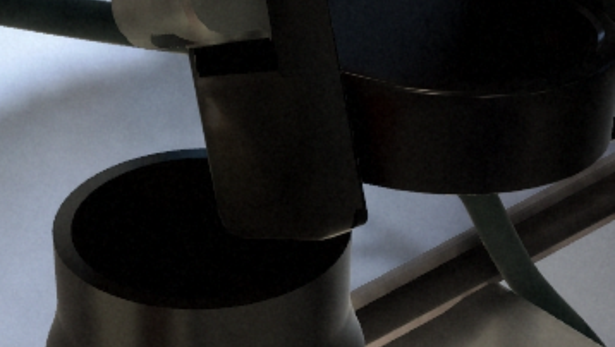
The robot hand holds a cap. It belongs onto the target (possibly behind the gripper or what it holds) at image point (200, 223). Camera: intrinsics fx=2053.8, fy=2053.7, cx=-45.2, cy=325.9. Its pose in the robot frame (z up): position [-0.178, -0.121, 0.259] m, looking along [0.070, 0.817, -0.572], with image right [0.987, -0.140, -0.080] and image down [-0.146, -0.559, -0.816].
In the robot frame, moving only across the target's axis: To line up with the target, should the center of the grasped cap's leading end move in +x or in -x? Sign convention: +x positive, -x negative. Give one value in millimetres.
-32.4
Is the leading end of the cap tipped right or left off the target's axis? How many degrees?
left, 2 degrees
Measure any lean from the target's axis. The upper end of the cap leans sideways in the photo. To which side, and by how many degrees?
Right, 2°
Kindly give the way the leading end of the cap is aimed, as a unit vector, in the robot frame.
[-0.07, -0.08, -0.99]
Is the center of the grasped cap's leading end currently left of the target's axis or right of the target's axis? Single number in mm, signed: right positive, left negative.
30.6
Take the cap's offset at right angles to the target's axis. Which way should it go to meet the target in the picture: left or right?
Left
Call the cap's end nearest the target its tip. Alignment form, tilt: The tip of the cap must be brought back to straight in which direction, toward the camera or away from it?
The tip must be brought back 6° away from the camera.
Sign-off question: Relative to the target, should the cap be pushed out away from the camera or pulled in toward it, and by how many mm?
In toward the camera, 10.8 mm
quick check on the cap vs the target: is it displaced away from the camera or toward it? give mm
away from the camera, 10.8 mm
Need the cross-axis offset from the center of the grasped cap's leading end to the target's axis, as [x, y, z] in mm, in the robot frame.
[-32.4, -1.3, 0.0]
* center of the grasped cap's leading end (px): (435, 122)
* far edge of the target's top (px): (209, 147)
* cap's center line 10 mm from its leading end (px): (442, 52)
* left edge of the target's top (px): (51, 221)
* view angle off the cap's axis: 66 degrees
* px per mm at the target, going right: 7.5
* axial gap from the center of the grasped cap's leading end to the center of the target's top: 9.6 mm
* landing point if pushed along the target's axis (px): (431, 184)
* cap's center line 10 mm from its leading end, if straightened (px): (439, 55)
